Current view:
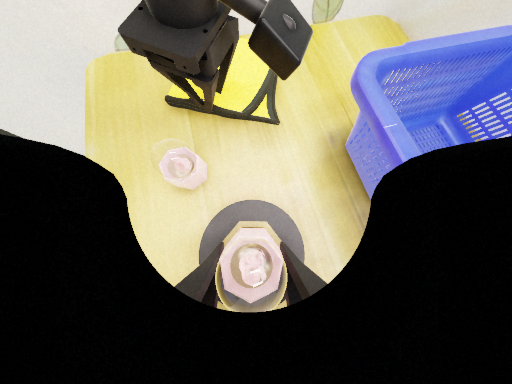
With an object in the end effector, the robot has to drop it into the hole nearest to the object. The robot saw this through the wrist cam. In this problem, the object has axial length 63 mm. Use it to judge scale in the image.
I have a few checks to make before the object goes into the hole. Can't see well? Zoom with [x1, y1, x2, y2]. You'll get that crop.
[180, 200, 280, 300]
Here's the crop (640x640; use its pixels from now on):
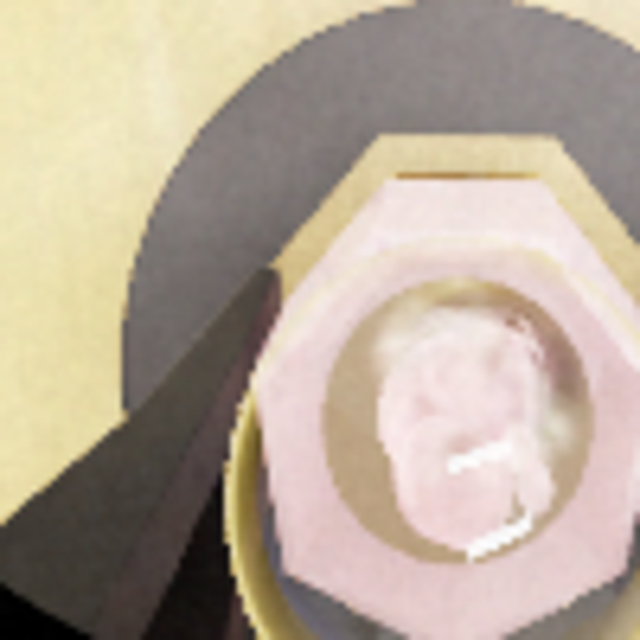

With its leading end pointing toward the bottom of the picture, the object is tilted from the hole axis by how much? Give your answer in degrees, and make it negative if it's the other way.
-6

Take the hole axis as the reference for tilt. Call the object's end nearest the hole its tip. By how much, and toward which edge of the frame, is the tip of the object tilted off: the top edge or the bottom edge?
6° toward the top edge

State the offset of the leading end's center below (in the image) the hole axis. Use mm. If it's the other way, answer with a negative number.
0.9

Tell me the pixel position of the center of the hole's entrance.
(464, 328)

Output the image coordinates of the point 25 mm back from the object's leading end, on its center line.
(461, 403)

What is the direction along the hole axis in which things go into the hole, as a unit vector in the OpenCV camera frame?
[-0.04, 0.26, 0.97]

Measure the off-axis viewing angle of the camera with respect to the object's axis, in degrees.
14

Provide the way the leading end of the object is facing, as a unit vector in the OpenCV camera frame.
[-0.03, 0.15, 0.99]

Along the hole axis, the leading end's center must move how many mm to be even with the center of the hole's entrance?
Can't tell exactly when looking along the axis: roughly 7 to 24 mm. A side view would settle it.

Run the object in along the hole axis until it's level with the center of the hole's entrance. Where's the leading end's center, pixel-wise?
(459, 334)
